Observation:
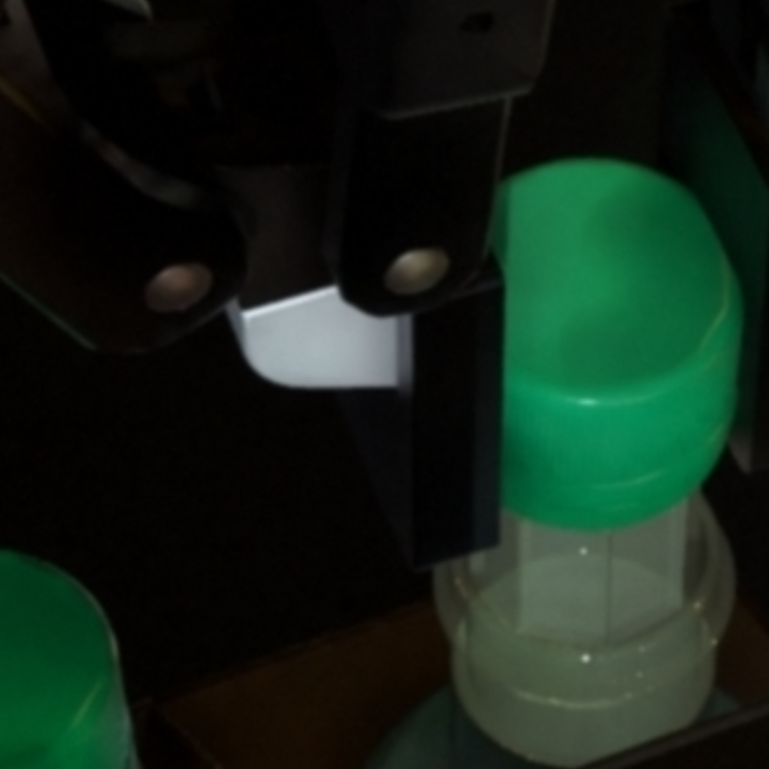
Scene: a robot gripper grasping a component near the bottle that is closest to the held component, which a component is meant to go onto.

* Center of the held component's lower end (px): (585, 406)
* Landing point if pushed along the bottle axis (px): (584, 436)
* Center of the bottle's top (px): (586, 442)
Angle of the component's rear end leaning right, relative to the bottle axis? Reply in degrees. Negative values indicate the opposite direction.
+1.3
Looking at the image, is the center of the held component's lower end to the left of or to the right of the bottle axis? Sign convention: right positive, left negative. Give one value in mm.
-0.1
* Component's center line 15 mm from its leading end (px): (590, 307)
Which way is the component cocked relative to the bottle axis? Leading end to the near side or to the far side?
Far side
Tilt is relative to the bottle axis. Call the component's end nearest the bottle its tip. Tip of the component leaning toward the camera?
No
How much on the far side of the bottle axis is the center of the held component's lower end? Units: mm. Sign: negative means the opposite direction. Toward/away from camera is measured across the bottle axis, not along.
+0.7
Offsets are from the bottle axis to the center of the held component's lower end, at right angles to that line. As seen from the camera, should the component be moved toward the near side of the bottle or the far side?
near
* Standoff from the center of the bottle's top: 4.0 mm
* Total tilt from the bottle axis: 5.8°
